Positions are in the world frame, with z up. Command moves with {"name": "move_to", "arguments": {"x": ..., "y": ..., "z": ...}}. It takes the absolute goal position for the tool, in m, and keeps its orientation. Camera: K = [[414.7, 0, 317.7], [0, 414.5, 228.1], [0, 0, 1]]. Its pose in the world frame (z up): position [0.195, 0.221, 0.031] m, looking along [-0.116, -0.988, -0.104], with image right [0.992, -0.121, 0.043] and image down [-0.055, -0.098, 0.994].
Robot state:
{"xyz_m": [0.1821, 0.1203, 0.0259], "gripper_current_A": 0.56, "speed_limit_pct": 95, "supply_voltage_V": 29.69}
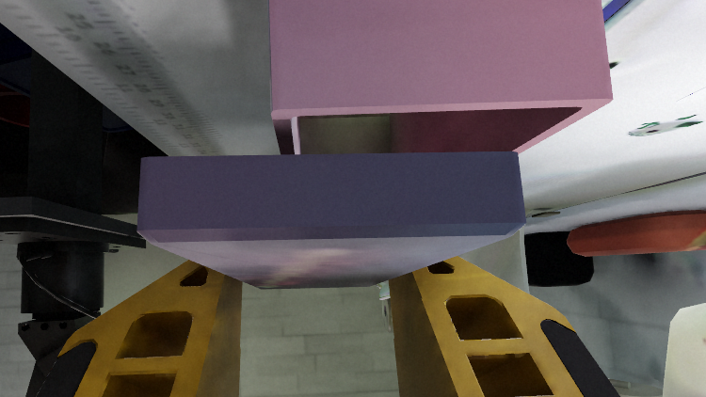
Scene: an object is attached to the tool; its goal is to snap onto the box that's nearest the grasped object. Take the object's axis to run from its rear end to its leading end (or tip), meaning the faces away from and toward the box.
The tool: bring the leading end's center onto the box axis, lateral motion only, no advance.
{"name": "move_to", "arguments": {"x": 0.1935, "y": 0.1215, "z": 0.0259}}
